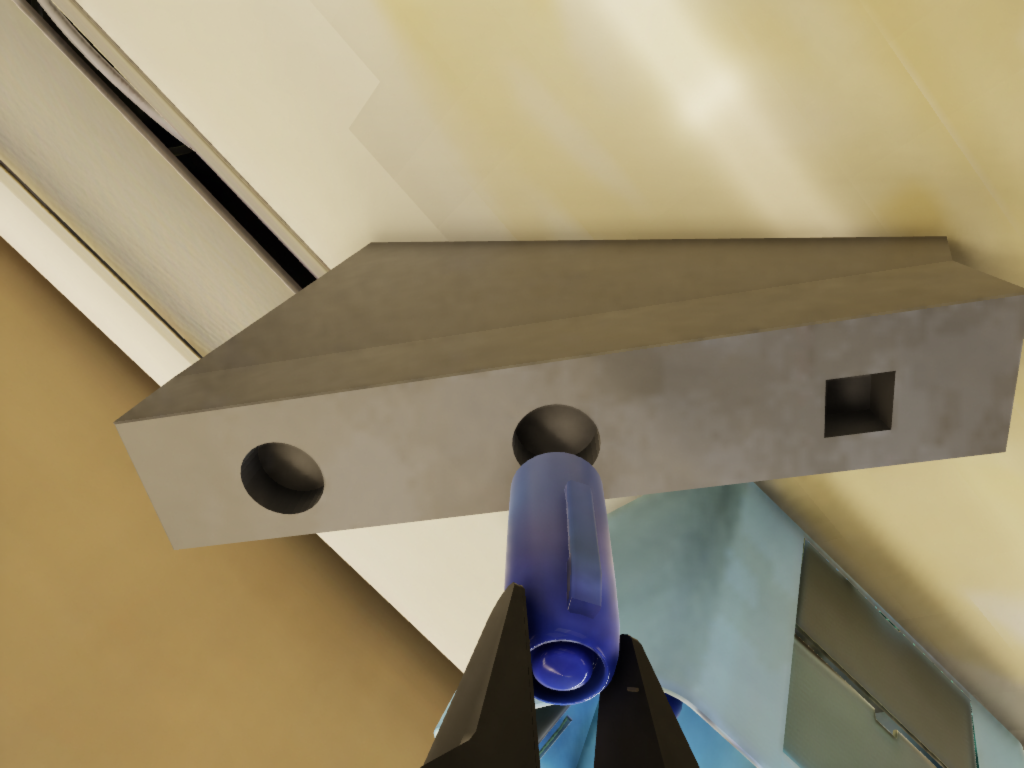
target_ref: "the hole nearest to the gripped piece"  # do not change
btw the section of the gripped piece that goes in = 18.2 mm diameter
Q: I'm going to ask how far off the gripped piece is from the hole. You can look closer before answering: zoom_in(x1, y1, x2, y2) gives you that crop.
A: zoom_in(250, 198, 820, 768)
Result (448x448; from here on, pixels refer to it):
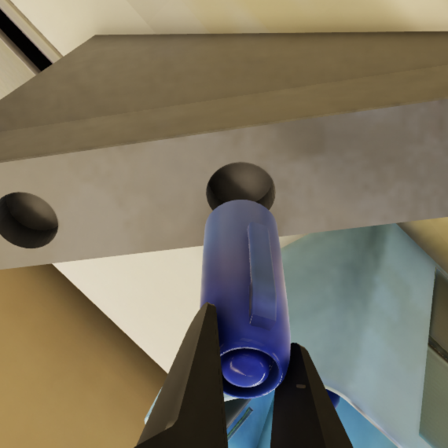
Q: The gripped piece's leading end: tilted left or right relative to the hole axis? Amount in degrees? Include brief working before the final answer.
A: Leading end at (241, 229)
30 mm back along its center line: (244, 315)
If it were straight, that would be at (244, 314)
The difference has a component of 0.1 px right
At about 5.1 px/mm, that's 0.1 / 5.1 = 0.0 mm
Its back end leans asin(0.0 / 30) = 0° that way
Answer: 0°
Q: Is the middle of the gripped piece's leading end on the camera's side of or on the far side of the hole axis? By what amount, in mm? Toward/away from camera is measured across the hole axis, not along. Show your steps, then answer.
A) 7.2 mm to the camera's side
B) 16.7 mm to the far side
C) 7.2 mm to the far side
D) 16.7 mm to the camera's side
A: Leading end at (241, 229), hole at (240, 193)
Gap along the axis ≈ 31.3 mm
Pushed straight in, it lands at (239, 173)
Its miss has a component of 20.4 px towards the camera
Scale that way ≈ 2.84 px/mm
Offset = 20.4 / 2.84 = 7.2 mm
Answer: A
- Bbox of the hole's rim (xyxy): [206, 162, 275, 223]
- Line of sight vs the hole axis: 29°
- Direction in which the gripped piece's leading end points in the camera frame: [0.04, -0.41, 0.91]
